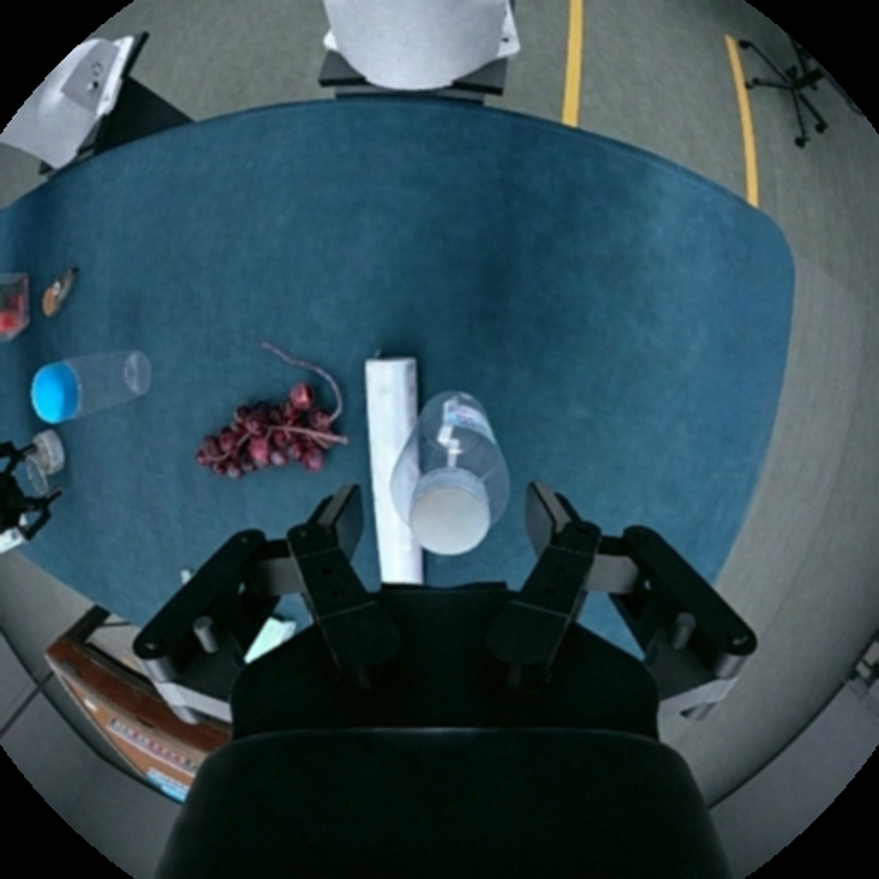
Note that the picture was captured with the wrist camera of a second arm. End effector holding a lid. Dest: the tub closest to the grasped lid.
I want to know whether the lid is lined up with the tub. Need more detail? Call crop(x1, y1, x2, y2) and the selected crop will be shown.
crop(0, 350, 180, 530)
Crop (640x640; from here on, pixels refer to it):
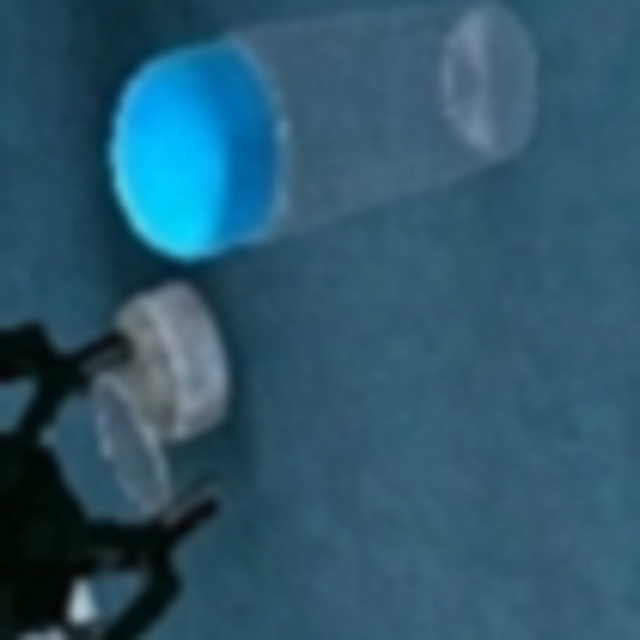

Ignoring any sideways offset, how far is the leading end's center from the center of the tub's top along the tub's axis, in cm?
Can't tell exactly at this size: about 0 to 4.2 cm. A closer look would settle it.

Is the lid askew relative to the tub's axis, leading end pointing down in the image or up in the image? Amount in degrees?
up, 6°

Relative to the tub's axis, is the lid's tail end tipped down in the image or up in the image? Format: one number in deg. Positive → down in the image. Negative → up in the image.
6

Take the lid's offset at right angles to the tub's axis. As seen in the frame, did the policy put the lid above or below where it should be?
Below

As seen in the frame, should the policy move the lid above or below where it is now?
Above

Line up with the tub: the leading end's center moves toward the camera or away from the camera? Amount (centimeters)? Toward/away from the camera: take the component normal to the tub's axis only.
Unclear from this view: somewhere between 1.0 cm toward and 1.8 cm away. A closer look or another angle would help.
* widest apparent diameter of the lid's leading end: 150 px
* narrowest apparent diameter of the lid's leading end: 49 px
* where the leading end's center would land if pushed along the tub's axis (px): (159, 429)
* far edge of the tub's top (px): (119, 387)
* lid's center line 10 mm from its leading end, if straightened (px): (131, 442)
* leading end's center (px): (148, 434)
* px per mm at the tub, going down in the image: 2.5
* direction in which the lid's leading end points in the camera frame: [0.03, -0.38, 0.92]
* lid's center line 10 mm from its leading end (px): (132, 445)
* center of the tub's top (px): (140, 376)
